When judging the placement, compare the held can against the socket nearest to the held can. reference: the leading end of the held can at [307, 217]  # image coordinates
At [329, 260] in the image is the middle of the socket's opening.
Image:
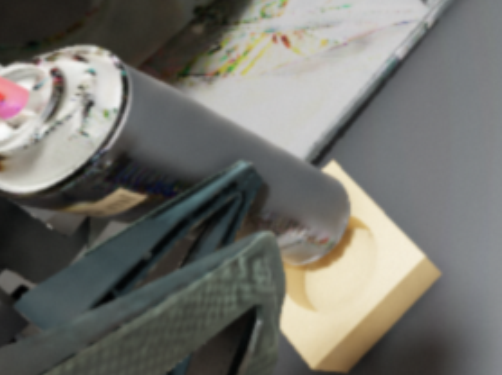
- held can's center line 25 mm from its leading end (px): [283, 208]
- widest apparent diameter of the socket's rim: 106 px
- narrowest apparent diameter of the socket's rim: 87 px
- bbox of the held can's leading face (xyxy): [264, 172, 351, 264]
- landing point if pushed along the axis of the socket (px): [311, 220]
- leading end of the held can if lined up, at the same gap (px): [325, 258]
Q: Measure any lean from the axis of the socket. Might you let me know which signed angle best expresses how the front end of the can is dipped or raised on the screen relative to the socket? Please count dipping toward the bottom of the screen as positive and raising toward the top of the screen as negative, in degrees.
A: -4°
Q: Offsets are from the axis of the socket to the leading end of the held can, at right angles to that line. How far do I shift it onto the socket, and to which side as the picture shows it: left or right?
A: 14.5 mm to the right
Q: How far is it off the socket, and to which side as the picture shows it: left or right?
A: 14.5 mm to the left
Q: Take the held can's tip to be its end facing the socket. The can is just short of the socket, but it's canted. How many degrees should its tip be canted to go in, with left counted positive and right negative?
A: +7°
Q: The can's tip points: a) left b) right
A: b
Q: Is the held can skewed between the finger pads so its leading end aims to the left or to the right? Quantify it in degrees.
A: 1 degree left
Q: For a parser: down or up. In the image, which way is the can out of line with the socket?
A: up
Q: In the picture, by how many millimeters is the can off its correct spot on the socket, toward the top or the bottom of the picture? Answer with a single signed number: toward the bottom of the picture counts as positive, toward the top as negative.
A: -23.1 mm
